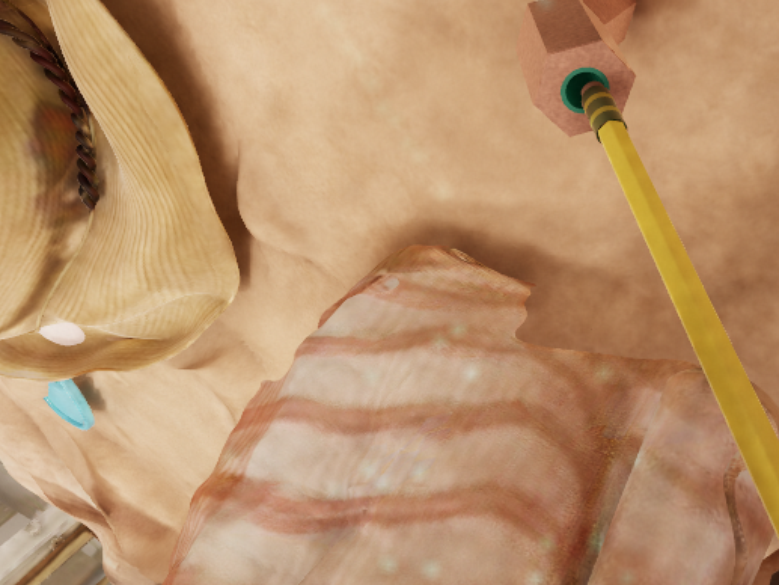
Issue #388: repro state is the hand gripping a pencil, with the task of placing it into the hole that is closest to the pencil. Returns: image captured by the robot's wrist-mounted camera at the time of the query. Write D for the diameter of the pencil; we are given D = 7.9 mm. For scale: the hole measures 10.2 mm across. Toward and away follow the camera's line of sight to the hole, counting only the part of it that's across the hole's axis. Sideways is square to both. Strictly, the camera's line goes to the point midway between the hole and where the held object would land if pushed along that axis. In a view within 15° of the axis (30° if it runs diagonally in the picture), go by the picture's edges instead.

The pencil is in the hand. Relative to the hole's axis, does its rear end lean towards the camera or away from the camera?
away

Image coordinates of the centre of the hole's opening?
(585, 90)

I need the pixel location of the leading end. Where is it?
(591, 89)

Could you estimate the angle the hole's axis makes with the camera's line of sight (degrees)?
27.1 degrees

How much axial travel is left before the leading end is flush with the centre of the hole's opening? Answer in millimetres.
1 mm

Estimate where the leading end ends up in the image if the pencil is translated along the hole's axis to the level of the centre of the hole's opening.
(590, 87)

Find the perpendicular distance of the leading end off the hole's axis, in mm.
2 mm
